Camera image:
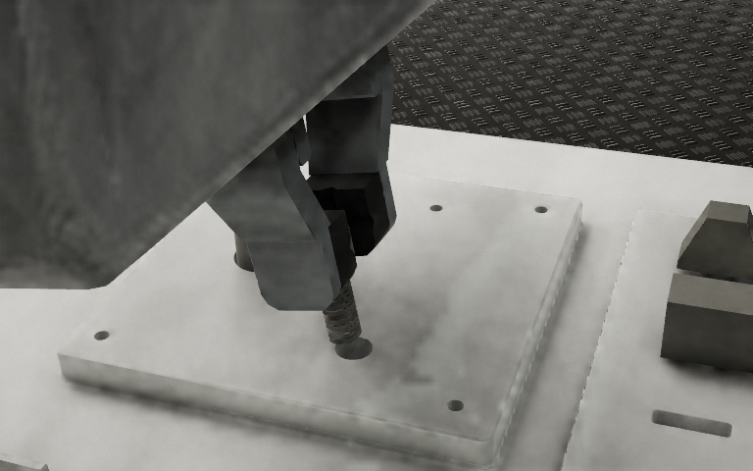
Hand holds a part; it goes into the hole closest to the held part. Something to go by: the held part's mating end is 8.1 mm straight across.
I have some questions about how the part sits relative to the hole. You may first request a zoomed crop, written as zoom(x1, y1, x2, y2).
zoom(290, 280, 390, 380)
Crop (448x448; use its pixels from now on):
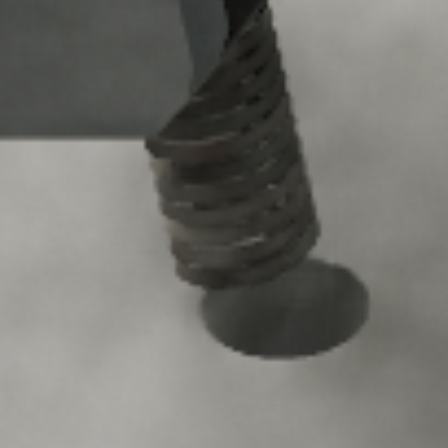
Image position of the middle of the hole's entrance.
(285, 305)
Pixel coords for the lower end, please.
(248, 252)
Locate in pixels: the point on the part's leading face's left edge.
(173, 267)
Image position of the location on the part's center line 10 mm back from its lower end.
(211, 91)
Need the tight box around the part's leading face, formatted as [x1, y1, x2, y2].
[175, 213, 321, 293]
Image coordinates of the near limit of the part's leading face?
(249, 290)
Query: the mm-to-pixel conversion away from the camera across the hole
11.3
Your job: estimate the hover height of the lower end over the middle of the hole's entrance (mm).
1.4
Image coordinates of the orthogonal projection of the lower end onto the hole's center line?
(284, 283)
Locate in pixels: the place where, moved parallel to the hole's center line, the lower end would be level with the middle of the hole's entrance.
(249, 274)
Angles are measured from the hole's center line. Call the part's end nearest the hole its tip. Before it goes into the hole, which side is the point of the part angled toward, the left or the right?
It's angled toward the right.
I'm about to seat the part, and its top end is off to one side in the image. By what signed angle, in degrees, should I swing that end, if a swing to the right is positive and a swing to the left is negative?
8°
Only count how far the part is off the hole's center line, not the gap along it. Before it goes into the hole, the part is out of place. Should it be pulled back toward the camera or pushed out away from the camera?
Pulled back
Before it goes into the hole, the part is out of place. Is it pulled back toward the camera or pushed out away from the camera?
Pushed out
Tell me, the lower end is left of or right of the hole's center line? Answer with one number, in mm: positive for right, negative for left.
-1.8
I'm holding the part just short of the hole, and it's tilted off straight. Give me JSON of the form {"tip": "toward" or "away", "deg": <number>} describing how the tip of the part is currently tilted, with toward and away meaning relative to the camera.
{"tip": "toward", "deg": 7}
